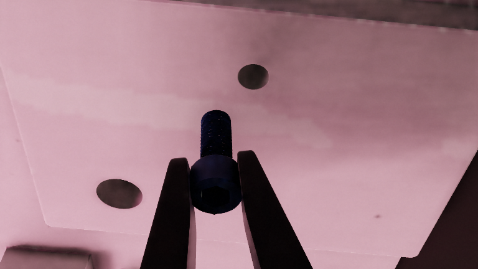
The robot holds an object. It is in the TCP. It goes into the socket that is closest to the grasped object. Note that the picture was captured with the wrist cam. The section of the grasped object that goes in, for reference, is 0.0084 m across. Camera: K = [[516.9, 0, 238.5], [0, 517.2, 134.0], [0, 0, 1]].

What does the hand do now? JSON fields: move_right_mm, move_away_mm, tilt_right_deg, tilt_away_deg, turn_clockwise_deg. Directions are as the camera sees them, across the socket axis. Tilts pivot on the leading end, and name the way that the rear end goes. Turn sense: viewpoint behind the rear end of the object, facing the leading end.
{"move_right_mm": 9.7, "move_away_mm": -4.6, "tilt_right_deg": -4, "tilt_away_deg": 3, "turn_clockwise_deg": 0}

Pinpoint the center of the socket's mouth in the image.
[253, 77]

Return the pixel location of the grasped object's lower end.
[215, 120]

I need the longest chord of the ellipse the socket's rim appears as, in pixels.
31 px

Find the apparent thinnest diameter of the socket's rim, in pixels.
25 px

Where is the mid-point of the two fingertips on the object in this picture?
[208, 160]

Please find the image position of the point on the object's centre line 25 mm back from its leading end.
[216, 185]

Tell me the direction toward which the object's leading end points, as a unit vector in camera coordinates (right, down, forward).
[-0.04, -0.65, 0.76]

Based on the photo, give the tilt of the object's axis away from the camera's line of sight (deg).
39 degrees

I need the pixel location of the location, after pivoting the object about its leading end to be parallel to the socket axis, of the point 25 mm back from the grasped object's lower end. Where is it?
[208, 189]
